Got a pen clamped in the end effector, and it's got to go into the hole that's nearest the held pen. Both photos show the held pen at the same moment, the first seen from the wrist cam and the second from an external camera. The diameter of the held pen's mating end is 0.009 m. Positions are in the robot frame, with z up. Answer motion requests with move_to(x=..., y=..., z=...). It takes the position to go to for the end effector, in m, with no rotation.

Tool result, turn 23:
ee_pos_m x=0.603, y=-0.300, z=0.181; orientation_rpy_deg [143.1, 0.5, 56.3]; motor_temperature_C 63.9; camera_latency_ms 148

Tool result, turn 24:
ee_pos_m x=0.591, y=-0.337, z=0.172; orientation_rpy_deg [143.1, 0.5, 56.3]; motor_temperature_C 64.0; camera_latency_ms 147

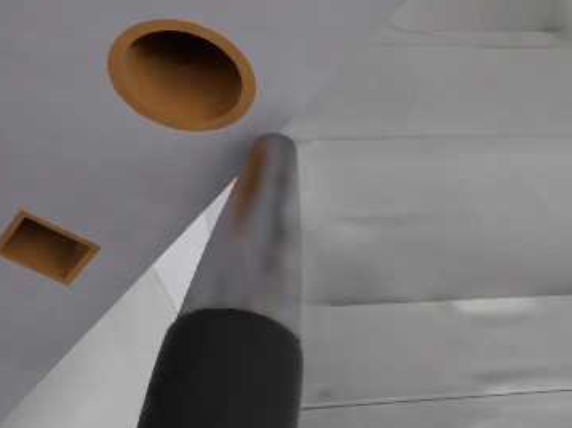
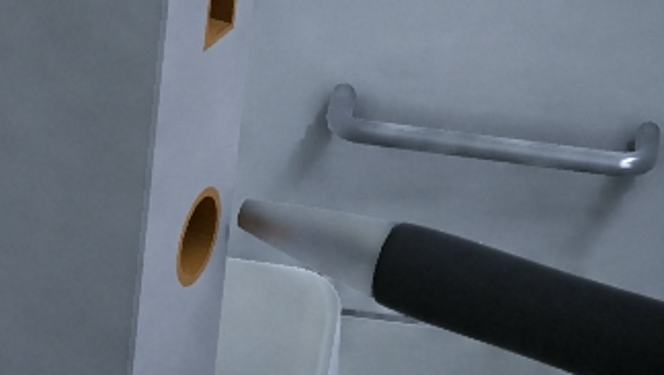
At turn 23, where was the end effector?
x=0.603, y=-0.300, z=0.181
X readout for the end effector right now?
0.591 m
